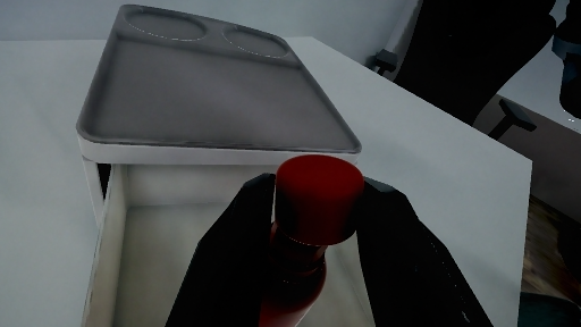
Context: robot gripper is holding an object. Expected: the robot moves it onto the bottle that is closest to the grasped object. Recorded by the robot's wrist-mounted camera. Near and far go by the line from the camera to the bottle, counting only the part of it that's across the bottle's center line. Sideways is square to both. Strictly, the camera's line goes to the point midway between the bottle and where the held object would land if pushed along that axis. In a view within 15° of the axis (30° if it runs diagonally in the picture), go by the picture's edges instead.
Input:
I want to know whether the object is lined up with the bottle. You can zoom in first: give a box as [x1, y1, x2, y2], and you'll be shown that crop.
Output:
[220, 120, 400, 300]
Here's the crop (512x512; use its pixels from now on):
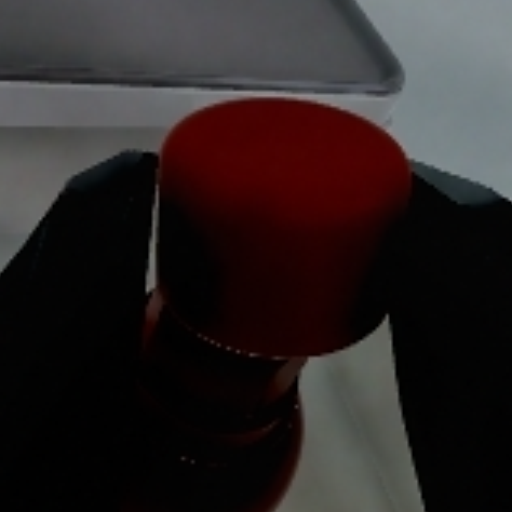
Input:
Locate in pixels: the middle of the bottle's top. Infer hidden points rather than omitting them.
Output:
(247, 288)
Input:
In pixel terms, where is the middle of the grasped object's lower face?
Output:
(272, 278)
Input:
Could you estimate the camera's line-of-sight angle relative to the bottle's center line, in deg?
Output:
43°
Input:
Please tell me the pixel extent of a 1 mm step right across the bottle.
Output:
7.0
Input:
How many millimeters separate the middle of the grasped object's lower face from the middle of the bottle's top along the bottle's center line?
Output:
9.7 mm
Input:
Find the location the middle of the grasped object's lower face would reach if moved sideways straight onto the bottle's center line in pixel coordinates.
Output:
(270, 244)
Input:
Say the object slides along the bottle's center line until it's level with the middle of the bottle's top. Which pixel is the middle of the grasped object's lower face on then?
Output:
(248, 322)
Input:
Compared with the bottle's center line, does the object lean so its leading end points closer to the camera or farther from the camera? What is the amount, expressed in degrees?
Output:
closer, 7°
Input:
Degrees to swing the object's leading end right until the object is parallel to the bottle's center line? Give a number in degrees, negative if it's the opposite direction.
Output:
-19
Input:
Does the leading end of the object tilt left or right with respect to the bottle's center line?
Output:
right
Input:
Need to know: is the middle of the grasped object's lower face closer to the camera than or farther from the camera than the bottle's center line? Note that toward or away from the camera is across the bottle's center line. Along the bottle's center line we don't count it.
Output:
closer
